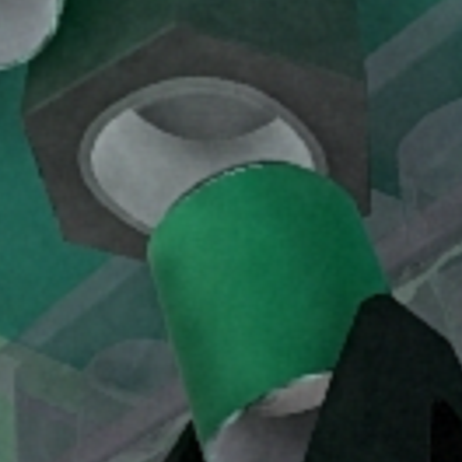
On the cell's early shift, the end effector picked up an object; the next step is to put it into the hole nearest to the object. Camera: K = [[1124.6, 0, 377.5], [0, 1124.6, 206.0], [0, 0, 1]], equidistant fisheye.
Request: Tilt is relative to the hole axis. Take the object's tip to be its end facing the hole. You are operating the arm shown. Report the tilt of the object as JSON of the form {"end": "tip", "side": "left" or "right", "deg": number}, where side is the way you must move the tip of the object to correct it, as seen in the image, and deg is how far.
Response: {"end": "tip", "side": "right", "deg": 13.5}
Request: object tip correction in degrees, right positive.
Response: 13.5
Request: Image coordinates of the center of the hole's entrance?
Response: (203, 169)
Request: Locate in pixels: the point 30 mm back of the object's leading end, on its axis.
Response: (309, 394)
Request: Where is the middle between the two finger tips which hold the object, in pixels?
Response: (319, 375)
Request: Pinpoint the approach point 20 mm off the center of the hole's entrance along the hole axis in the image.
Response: (204, 280)
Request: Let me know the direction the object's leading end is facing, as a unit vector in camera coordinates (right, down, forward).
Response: [-0.33, -0.76, 0.56]
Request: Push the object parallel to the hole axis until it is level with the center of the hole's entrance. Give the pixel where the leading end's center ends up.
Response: (246, 173)
